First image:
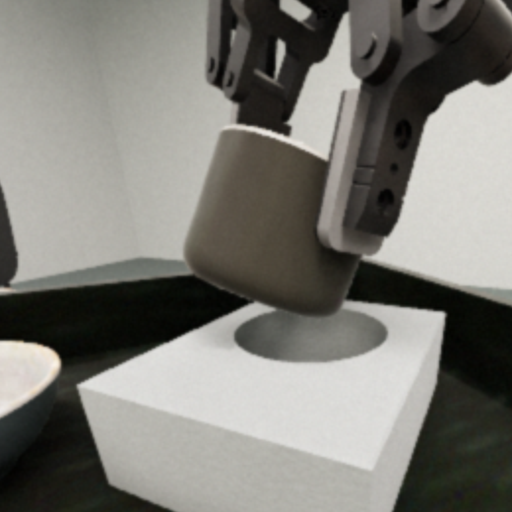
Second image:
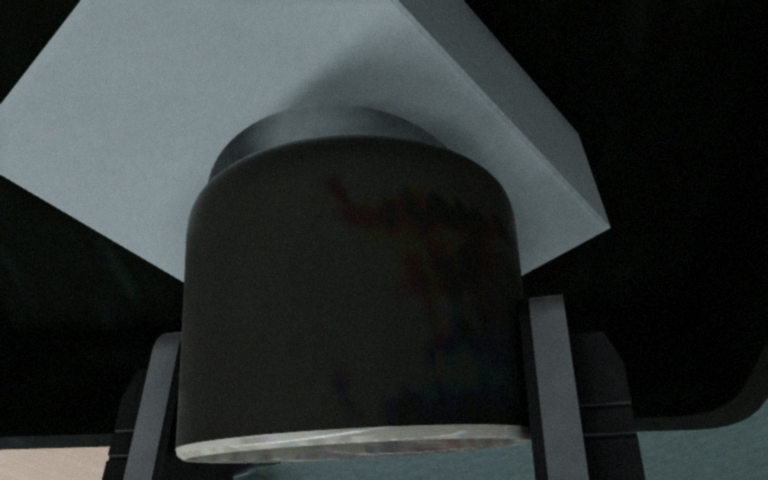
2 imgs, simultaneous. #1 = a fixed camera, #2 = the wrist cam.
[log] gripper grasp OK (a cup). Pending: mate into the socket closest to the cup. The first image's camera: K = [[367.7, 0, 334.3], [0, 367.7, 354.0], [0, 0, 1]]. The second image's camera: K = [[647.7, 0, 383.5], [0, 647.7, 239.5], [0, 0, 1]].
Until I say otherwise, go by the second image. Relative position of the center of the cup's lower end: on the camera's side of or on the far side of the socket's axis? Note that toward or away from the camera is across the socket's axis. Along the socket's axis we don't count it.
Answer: camera's side
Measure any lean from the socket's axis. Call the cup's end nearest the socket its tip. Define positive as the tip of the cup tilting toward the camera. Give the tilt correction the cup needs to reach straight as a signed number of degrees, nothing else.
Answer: -24
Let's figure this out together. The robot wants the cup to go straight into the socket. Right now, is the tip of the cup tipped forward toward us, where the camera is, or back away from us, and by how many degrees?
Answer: Forward toward us, 24 degrees.
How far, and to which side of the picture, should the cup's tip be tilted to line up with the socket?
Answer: 6° to the right
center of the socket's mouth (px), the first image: (311, 329)
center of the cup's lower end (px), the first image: (260, 296)
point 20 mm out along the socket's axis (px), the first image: (310, 277)
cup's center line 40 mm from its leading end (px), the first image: (298, 184)
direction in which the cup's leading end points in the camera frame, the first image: [-0.36, 0.92, 0.17]
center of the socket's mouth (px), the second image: (341, 217)
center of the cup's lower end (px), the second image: (352, 199)
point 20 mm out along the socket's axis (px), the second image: (335, 286)
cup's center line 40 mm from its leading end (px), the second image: (361, 424)
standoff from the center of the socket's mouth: 14.3 mm
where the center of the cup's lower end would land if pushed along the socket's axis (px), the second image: (355, 151)
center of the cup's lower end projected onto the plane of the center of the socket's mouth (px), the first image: (263, 333)
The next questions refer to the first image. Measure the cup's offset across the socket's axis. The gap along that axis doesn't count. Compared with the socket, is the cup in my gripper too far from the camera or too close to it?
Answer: It's too close to the camera.
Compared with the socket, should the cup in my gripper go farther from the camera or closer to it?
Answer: It should go farther from the camera.
